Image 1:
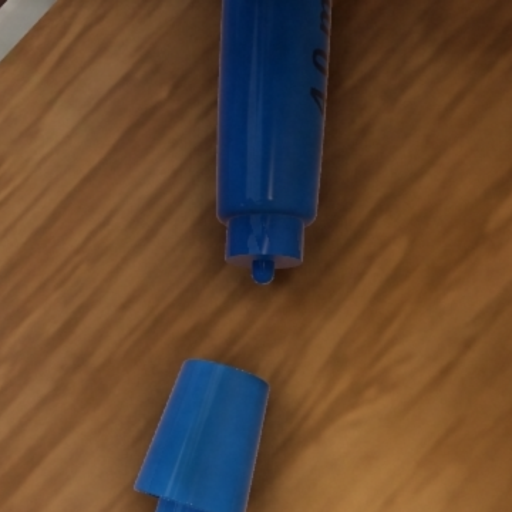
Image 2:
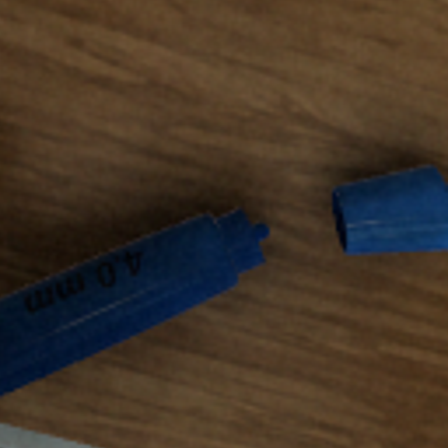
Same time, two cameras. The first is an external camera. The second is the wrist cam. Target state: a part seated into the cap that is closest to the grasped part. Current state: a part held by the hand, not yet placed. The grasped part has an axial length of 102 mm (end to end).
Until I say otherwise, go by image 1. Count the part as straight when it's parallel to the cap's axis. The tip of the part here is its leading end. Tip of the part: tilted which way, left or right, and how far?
13° to the right
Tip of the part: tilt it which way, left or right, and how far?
13° to the left
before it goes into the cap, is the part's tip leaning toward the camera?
no
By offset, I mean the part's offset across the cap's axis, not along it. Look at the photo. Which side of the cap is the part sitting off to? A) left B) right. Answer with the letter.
B
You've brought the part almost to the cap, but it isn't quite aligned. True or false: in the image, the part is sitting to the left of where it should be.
False
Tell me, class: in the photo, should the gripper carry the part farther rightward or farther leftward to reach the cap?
It should carry it farther leftward.
